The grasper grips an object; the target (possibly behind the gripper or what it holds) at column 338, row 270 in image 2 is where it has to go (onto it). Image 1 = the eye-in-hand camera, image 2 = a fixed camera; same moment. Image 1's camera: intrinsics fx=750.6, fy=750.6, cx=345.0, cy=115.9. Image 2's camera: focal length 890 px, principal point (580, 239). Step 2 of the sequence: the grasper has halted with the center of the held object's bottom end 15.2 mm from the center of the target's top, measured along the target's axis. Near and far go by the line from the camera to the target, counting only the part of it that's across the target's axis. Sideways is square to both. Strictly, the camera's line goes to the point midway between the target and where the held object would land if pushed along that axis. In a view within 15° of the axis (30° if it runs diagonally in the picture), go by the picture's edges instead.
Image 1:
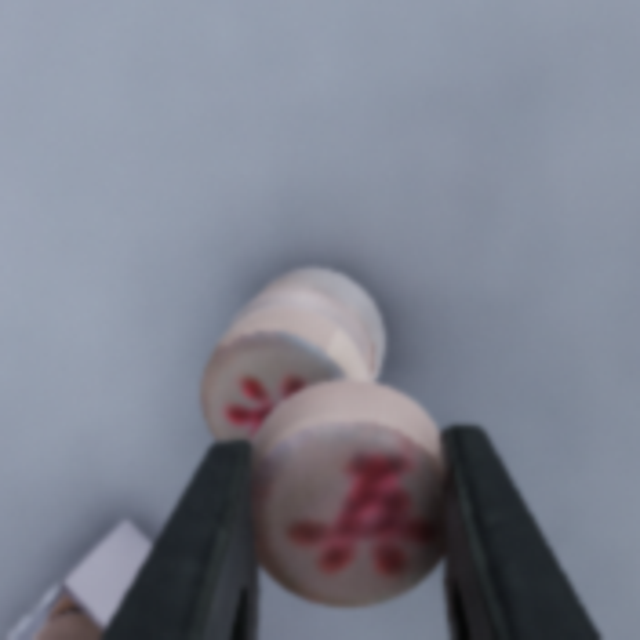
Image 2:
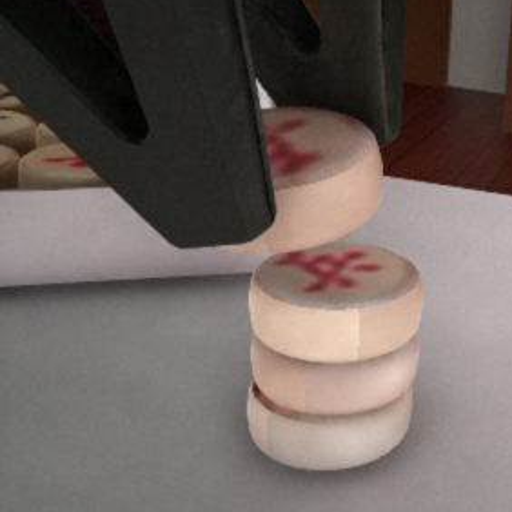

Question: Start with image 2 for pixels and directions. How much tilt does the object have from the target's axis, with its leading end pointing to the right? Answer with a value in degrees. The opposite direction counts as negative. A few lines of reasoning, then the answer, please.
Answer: Leading end at (286, 207)
10 mm back along its center line: (275, 141)
If it were straight, that would be at (285, 137)
The difference has a component of 10.3 px to the left
At about 7.98 px/mm, that's 10.3 / 7.98 = 1.3 mm
Its back end leans asin(1.3 / 10) = 7° that way, so its leading end points to the right
So: 7
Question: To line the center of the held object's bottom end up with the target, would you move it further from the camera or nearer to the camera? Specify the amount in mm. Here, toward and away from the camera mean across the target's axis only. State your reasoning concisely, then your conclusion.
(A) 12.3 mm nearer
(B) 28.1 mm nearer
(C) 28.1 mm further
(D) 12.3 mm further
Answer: Image 2: leading end at (286, 207), target at (338, 270)
Image 1: leading end at (348, 466), target at (276, 408)
Let g be the gap along the axis, d the offset away from image 2's camera, and s the offset to the right in image 2
s ≈ -7.3 mm
In image 2 it looks 8.5 mm out along the axis: 0.91 g + 0.42 d + 0.01 s = 8.5
In image 1 it looks 1.8 mm out along the axis: 0.57 g + 0.75 d - 0.33 s = 1.8
Solving: g = 15.1 mm, d = -12.3 mm
So: D
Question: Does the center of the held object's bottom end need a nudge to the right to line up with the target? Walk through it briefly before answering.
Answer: Leading end at (286, 207), target at (338, 270)
Gap along the axis ≈ 15.2 mm
Pushed straight on, it lands at (287, 306)
Its miss has a component of 50.7 px to the left
Scale that way ≈ 6.92 px/mm
Offset = 50.7 / 6.92 = 7.3 mm
So: Yes
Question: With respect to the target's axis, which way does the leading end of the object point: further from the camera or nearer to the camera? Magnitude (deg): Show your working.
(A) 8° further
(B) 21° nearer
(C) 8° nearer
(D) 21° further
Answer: If it were straight, the object would be seen about 69° from end-on
It's seen about 61° from end-on
Its back end leans 69 - 61 = 8° nearer to the camera, so its leading end points further from the camera
So: A
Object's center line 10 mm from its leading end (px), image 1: (348, 519)
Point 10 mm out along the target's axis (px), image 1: (256, 447)
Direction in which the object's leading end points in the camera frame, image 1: [0.00, -0.18, 0.98]
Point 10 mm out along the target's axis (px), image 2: (339, 211)
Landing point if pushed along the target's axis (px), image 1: (367, 403)
